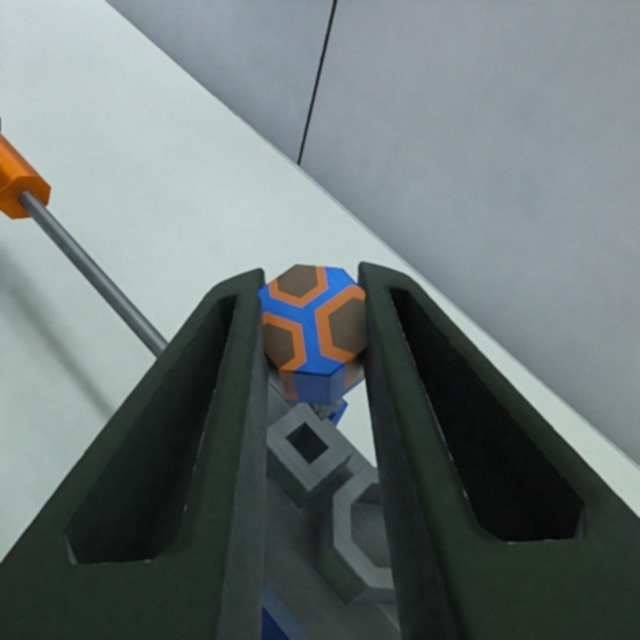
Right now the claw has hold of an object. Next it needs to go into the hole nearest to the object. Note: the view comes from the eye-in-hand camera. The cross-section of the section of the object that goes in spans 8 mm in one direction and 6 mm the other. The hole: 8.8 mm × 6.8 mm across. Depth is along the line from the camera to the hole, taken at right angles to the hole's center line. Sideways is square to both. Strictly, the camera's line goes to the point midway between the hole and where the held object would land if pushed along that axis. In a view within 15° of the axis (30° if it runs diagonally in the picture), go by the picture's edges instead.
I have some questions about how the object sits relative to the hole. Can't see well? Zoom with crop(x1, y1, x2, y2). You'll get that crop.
crop(190, 250, 450, 510)
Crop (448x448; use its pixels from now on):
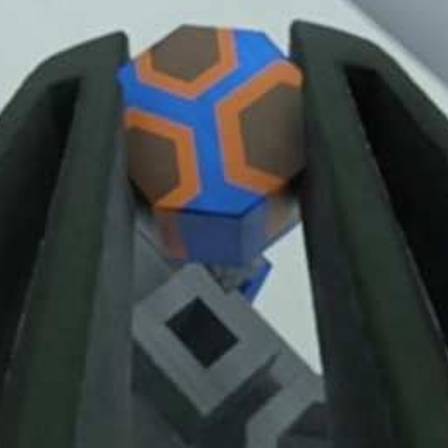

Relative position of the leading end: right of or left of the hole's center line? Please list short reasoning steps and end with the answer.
Leading end at [225, 255], hole at [202, 332]
Gap along the axis ≈ 22.1 mm
Pushed straight in, it lands at [190, 332]
Its miss has a component of 10.6 px left
Scale that way ≈ 7.3 px/mm
Offset = 10.6 / 7.3 = 1.5 mm
Answer: Left

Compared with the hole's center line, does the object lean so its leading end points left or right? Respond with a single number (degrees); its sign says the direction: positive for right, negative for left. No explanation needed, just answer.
7

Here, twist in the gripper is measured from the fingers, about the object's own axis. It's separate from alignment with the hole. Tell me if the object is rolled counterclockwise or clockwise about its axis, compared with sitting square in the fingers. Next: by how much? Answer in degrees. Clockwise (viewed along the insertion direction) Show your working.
Across its leading end, its midline runs from [205, 270] to [245, 239]
Square in the fingers, that would run from [200, 256] to [250, 253]
So it's rolled about 35° counterclockwise
Answer: 35° counterclockwise

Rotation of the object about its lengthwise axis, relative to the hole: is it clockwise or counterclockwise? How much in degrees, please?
5° clockwise

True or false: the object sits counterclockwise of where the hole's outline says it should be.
False.

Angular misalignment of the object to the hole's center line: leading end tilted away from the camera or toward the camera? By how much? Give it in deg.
19° away

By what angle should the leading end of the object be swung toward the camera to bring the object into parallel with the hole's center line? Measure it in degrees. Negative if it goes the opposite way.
19

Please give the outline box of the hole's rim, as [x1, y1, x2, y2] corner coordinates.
[162, 295, 240, 370]

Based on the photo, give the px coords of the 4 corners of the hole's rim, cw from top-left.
[162, 323], [198, 295], [240, 341], [206, 370]

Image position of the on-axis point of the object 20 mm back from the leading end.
[219, 203]

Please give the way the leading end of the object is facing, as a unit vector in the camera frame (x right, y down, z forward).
[0.03, 0.39, 0.92]

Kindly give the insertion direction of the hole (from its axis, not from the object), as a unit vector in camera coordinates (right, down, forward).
[-0.22, 0.59, 0.78]

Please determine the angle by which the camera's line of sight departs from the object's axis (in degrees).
15
